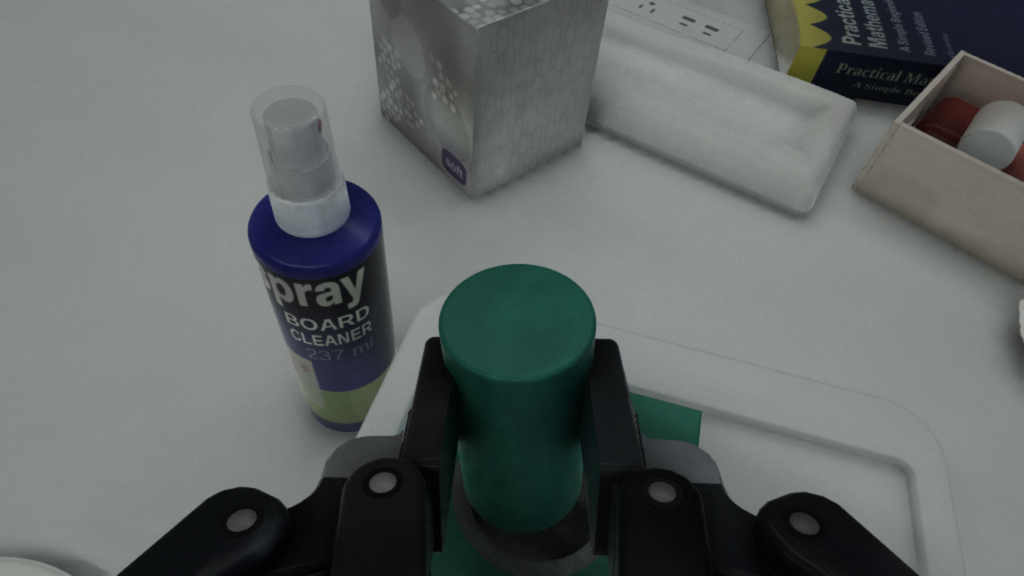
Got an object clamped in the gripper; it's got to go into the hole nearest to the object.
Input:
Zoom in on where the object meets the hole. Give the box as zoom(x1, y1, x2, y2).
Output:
zoom(350, 186, 740, 576)
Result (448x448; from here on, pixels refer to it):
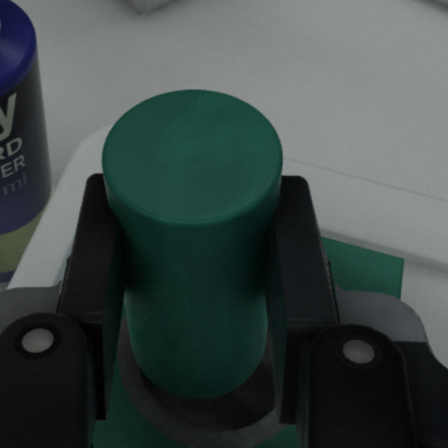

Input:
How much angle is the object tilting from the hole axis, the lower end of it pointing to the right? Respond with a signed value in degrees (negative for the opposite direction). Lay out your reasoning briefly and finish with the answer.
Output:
Lower end at [198, 334]
50 mm back along its center line: [193, 188]
If it were straight, that would be at [223, 216]
The difference has a component of 36.4 px to the left
At about 5.96 px/mm, that's 36.4 / 5.96 = 6.1 mm
Its rear end leans asin(6.1 / 50) = 7° that way, so its lower end points to the right
=> 7

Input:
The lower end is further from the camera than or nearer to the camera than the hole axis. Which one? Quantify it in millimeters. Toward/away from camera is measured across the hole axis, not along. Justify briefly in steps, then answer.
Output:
Lower end at [198, 334], hole at [215, 348]
Gap along the axis ≈ 2.1 mm
Pushed straight in, it lands at [197, 337]
Its miss has a component of 4.9 px further from the camera
Scale that way ≈ 4.4 px/mm
Offset = 4.9 / 4.4 = 1.1 mm
=> further, 1.1 mm

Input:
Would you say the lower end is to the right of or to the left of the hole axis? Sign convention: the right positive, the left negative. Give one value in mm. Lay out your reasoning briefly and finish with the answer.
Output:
Lower end at [198, 334], hole at [215, 348]
Gap along the axis ≈ 2.1 mm
Pushed straight in, it lands at [197, 337]
Its miss has a component of 20.3 px to the left
Scale that way ≈ 4.6 px/mm
Offset = 20.3 / 4.6 = 4.4 mm
=> -4.4
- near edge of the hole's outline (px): [197, 428]
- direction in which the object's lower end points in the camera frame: [0.03, 0.70, 0.71]
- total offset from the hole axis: 4.5 mm
